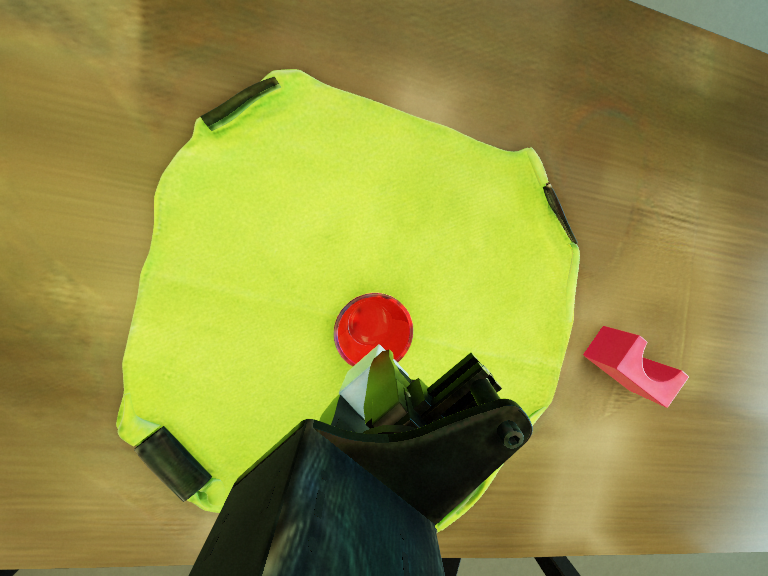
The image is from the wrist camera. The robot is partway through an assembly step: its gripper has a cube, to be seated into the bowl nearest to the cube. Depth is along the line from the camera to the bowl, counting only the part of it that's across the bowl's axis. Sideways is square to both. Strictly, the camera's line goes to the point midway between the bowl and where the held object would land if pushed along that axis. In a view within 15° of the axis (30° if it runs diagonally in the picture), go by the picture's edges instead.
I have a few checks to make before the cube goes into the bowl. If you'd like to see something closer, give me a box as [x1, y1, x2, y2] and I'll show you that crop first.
[240, 230, 490, 480]
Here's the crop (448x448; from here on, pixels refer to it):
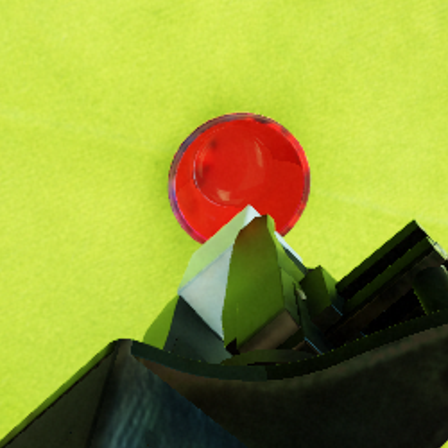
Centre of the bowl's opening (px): (241, 184)
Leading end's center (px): (246, 256)
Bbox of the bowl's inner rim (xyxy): [175, 120, 304, 246]
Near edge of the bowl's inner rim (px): (217, 125)
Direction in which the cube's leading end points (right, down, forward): [0.06, -0.15, 0.99]
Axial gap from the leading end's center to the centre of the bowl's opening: 15.9 mm
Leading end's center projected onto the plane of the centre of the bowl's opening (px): (240, 236)
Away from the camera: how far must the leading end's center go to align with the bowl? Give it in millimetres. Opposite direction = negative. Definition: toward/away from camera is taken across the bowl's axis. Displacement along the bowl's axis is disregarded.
-16.3
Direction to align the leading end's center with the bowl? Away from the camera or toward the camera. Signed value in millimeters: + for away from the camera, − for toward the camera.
-16.3
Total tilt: 13°
